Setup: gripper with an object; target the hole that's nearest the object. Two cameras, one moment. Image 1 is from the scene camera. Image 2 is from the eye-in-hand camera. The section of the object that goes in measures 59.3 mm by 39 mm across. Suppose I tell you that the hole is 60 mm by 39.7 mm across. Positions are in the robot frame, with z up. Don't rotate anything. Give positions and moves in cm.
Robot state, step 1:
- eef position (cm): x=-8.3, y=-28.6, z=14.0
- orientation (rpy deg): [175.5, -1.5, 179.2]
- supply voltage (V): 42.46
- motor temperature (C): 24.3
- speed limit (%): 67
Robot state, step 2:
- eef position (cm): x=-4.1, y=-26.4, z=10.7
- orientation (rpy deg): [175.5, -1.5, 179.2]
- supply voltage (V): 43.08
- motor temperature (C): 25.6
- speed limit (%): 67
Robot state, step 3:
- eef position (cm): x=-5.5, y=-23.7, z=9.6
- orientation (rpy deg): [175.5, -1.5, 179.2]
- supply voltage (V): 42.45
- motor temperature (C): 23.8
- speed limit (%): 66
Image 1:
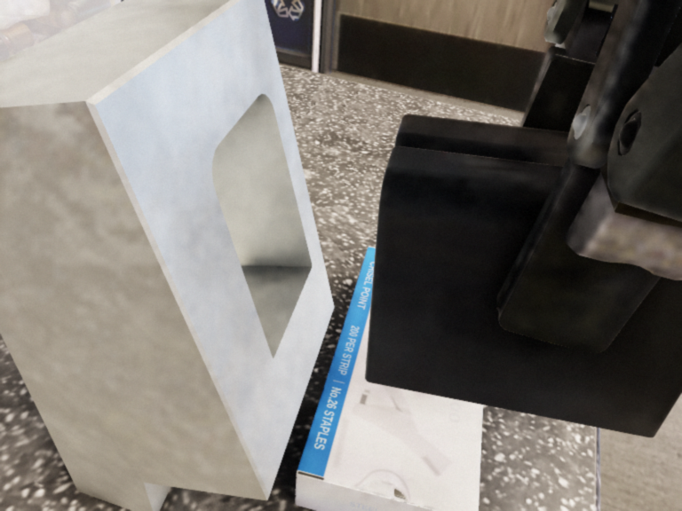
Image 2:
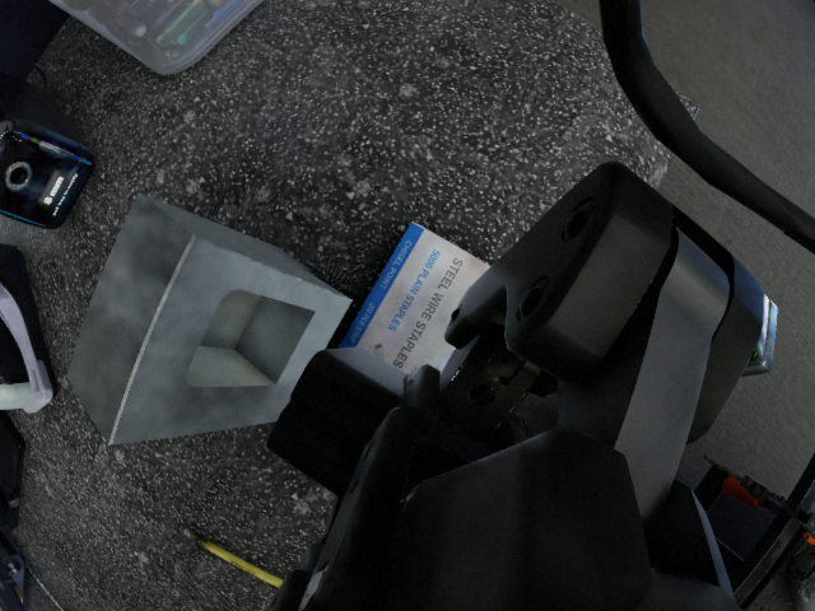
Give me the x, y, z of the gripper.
x=-5.5, y=-23.7, z=9.6

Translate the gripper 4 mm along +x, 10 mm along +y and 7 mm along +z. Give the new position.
x=-5.1, y=-22.7, z=10.3

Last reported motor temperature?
23.8 C

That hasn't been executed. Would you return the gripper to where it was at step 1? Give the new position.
x=-8.3, y=-28.6, z=14.0
